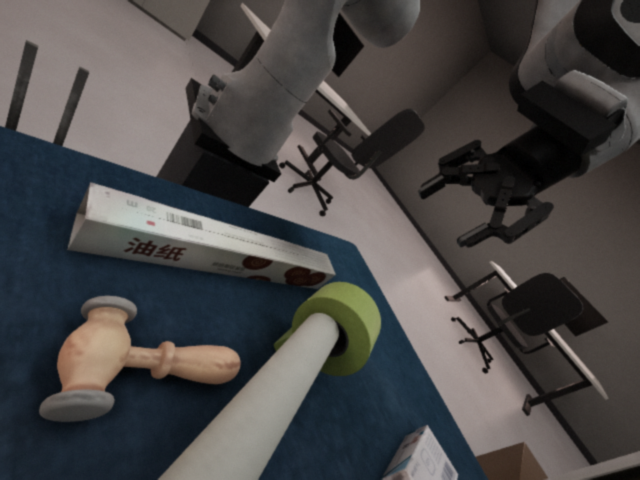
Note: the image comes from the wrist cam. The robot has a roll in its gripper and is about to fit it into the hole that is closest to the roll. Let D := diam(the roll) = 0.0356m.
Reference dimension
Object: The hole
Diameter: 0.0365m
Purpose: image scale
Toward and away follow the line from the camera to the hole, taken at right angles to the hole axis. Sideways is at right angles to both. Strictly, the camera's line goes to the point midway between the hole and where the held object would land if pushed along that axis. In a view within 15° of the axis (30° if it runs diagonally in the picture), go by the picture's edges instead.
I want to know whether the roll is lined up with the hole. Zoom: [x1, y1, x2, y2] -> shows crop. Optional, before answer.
[210, 270, 370, 430]
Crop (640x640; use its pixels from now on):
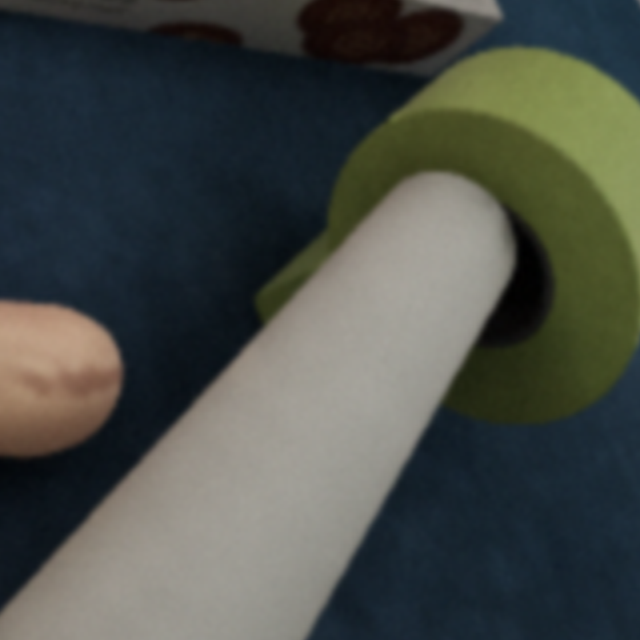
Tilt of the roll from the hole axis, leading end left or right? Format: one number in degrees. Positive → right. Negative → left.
-2
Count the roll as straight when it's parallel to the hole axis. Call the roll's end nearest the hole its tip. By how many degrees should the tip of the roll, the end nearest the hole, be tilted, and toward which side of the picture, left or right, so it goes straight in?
2° to the right
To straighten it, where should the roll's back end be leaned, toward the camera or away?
It should be leaned away from the camera.
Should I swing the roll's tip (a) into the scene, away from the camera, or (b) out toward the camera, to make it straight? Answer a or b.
b
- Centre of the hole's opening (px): [474, 270]
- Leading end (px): [445, 241]
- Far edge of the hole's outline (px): [437, 316]
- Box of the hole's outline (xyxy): [407, 200, 545, 339]
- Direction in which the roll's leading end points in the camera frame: [0.32, -0.13, 0.94]
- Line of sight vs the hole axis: 37 degrees
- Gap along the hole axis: 3.1 mm
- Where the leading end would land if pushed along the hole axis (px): [450, 235]
